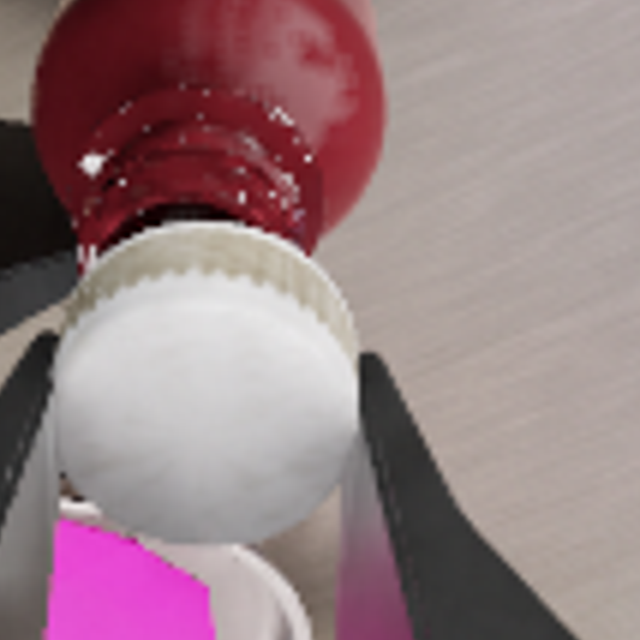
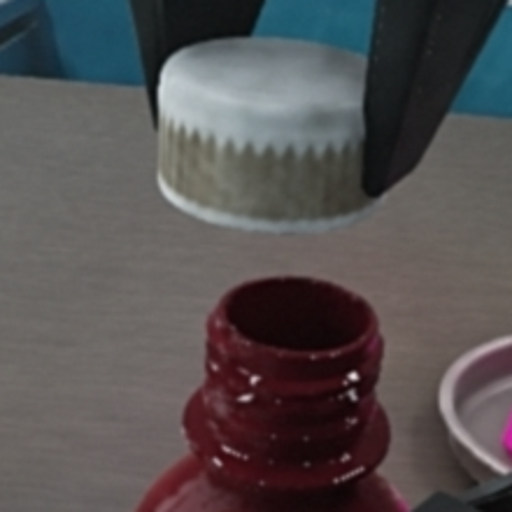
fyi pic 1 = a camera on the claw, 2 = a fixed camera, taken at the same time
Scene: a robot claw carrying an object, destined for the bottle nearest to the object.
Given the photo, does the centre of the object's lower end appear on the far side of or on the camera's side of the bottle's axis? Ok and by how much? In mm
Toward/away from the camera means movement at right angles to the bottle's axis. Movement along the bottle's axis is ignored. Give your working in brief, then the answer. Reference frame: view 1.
View 1: leading end at (208, 350), bottle at (186, 283)
View 2: leading end at (272, 184), bottle at (298, 312)
Let g be the gap along the axis, d the offset away from view 1's camera, and s the offset to the right in view 1
s ≈ 3.1 mm
In view 1 it looks 6.6 mm out along the axis: 0.52 g + 0.86 d - 0.02 s = 6.6
In view 2 it looks 16.7 mm out along the axis: 0.87 g + 0.42 d + 0.25 s = 16.7
Solving: g = 20.6 mm, d = -4.7 mm
=> 4.7 mm to the camera's side

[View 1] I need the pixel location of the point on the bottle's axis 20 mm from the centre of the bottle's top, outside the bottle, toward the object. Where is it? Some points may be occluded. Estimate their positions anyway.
(174, 380)

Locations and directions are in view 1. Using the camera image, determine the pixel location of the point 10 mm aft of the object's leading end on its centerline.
(202, 405)

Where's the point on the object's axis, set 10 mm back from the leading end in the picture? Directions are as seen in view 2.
(277, 109)

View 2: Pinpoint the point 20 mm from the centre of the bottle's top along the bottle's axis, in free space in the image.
(310, 183)

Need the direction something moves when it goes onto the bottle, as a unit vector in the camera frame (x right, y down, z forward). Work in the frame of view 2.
[-0.08, 0.81, 0.58]

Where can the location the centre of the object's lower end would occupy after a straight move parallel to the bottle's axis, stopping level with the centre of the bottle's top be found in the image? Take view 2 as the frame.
(263, 316)

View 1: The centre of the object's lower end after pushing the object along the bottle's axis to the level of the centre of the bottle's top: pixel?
(216, 253)
